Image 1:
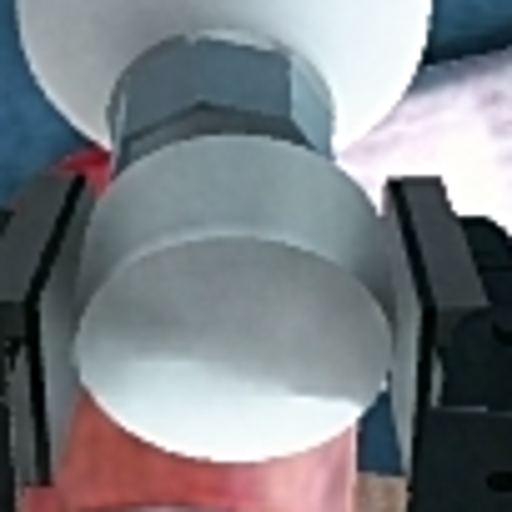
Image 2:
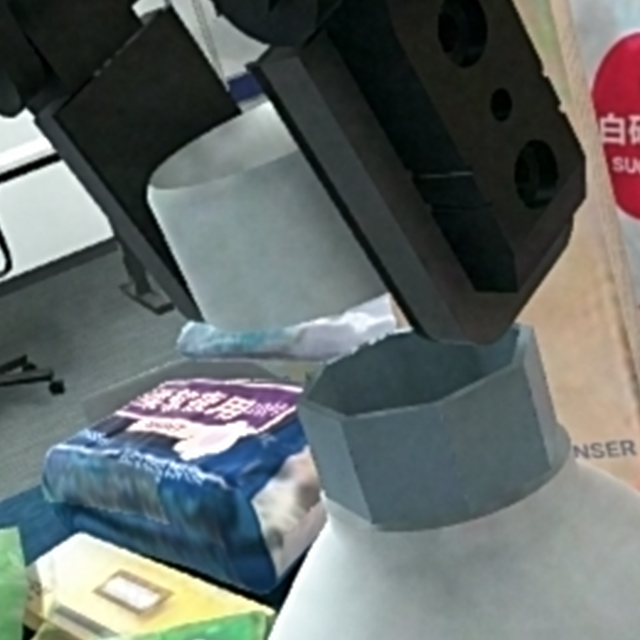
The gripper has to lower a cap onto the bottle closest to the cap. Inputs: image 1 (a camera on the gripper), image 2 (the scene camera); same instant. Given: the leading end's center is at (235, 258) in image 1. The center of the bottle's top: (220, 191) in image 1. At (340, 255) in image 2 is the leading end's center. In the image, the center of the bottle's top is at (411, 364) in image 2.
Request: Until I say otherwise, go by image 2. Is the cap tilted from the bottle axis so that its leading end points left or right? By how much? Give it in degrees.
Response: right, 4.4 deg

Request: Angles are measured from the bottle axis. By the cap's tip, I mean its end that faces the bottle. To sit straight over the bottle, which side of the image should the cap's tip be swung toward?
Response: Left

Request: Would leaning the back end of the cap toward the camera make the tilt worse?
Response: Yes

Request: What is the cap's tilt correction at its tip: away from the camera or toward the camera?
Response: The tip needs 4.6° toward the camera.

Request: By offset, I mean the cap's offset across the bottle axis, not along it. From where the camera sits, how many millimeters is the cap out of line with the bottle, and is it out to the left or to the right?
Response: 4.4 mm, to the left

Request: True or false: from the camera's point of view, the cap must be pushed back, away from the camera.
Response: True

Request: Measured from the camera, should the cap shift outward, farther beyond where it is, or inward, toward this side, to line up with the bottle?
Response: Outward

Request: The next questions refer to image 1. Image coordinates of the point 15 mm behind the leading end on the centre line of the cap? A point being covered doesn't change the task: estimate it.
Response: (234, 344)

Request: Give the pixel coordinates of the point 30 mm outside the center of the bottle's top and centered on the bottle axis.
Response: (218, 367)

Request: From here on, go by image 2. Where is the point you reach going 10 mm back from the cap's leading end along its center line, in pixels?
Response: (309, 179)

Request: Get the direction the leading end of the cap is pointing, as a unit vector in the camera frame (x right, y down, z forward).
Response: [0.41, 0.85, 0.34]

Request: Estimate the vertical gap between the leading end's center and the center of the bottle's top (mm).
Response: 16.4 mm

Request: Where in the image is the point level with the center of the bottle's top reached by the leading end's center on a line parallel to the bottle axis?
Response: (377, 377)

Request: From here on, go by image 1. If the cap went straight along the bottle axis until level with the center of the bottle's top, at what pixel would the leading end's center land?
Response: (235, 168)
